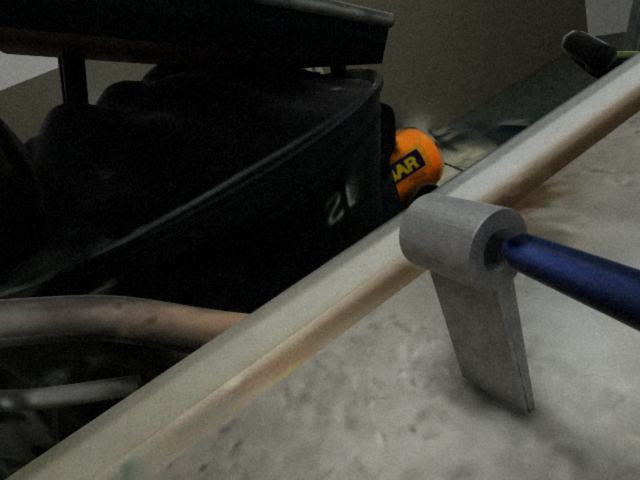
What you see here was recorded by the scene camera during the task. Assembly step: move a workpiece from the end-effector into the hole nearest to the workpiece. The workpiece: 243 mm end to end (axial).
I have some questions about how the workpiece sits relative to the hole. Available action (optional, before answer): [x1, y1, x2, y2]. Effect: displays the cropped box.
[410, 140, 640, 370]
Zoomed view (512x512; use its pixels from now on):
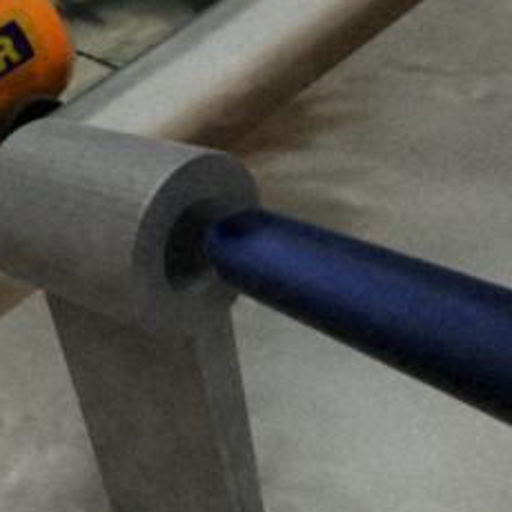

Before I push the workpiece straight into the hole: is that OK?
No. Swing the workpiece's tail end 4.8° up in the image and 7.2° away from the camera, pivoting on its leading end. Move the workpiece 1.9 mm down in the image and 1.5 mm towards the camera. Then slide it straight in.
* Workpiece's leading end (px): (219, 237)
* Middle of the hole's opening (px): (199, 247)
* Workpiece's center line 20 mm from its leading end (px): (363, 295)
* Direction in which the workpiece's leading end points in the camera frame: [-0.37, -0.28, 0.89]
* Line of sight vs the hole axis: 53.9°
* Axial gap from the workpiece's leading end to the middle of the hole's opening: 1.1 mm
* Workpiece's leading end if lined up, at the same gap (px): (206, 250)
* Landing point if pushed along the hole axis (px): (211, 235)
